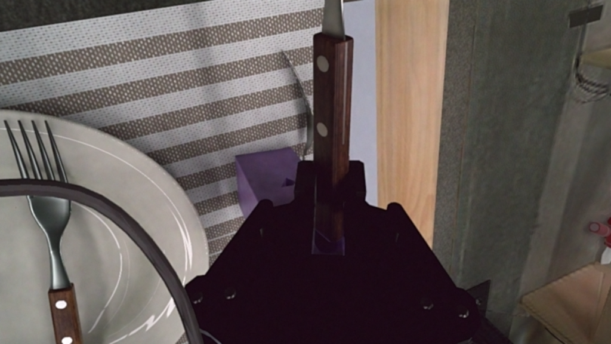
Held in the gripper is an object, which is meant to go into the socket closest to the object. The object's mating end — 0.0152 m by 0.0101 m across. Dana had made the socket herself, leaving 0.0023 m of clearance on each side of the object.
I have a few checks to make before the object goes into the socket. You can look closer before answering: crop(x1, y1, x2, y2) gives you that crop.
crop(240, 120, 400, 280)
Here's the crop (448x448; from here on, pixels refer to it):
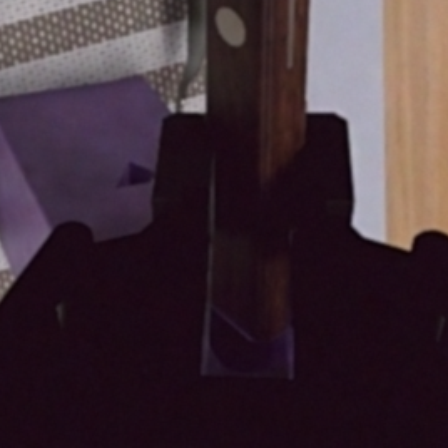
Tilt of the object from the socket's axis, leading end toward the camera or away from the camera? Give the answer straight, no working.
away
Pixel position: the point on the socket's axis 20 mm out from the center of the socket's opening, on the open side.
(251, 233)
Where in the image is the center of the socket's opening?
(248, 333)
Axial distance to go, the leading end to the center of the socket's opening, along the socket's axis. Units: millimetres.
3.4 mm
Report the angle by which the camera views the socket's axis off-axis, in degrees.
54
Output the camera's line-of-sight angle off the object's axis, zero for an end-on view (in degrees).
44
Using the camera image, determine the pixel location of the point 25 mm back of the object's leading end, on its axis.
(253, 205)
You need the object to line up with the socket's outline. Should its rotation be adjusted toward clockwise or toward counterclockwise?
It should be adjusted toward clockwise.
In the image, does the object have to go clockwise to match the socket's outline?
Yes.
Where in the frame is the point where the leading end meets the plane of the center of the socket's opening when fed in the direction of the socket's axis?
(250, 335)
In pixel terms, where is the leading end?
(250, 318)
